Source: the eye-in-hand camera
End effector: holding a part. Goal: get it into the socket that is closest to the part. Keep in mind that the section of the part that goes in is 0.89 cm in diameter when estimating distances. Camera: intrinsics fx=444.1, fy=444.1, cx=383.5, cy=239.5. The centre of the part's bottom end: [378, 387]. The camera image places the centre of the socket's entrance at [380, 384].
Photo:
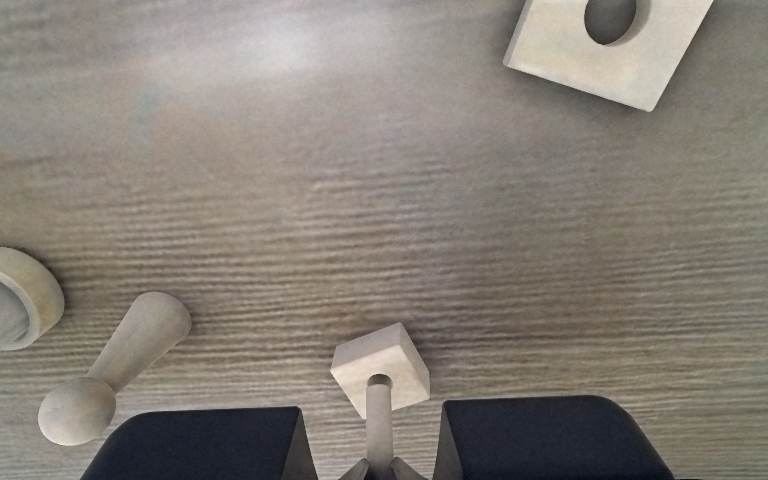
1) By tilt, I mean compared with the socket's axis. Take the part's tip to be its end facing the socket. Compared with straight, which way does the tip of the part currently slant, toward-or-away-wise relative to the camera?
Toward the camera

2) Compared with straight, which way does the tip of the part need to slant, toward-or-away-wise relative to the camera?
Away from the camera

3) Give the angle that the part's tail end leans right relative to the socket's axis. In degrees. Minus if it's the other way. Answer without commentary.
7

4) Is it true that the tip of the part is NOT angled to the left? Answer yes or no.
no

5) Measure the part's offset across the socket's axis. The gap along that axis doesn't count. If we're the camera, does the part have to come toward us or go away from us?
away from us

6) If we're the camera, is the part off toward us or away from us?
toward us

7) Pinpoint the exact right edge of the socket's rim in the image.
[392, 386]

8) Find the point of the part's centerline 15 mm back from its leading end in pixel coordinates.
[379, 432]

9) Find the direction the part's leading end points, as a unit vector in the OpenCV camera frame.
[-0.03, -0.79, 0.62]

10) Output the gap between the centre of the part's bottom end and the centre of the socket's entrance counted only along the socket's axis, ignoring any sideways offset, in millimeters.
11.7

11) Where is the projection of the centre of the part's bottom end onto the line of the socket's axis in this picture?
[377, 407]

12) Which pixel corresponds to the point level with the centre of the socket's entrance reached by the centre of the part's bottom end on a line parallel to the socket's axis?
[380, 365]

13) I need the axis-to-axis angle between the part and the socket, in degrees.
27
